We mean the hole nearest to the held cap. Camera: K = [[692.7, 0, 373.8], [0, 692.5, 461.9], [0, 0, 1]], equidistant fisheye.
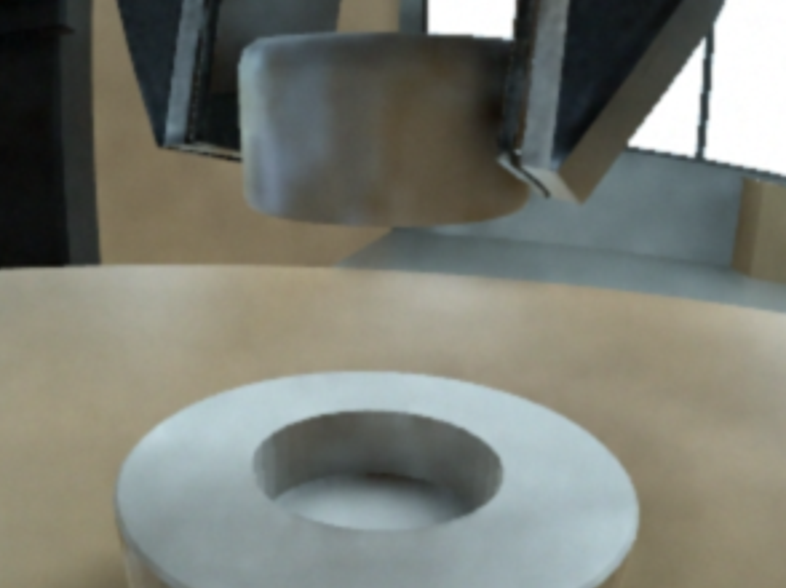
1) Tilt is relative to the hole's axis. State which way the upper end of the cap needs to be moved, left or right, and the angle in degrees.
Right, 2 degrees
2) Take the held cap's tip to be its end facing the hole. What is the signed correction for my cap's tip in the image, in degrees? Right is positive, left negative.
-2°
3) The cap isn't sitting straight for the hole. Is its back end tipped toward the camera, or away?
Toward
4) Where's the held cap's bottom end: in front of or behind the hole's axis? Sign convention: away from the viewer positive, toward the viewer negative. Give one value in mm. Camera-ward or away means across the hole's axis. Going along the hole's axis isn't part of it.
-0.8
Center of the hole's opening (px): (377, 460)
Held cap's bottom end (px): (386, 193)
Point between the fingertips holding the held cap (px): (386, 158)
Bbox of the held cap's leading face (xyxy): [244, 169, 529, 228]
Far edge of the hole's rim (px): (379, 410)
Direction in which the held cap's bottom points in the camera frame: [0.00, 0.83, 0.56]
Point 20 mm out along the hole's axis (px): (383, 314)
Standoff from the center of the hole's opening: 34.9 mm
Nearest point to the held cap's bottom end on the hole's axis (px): (387, 192)
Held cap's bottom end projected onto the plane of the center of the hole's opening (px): (376, 463)
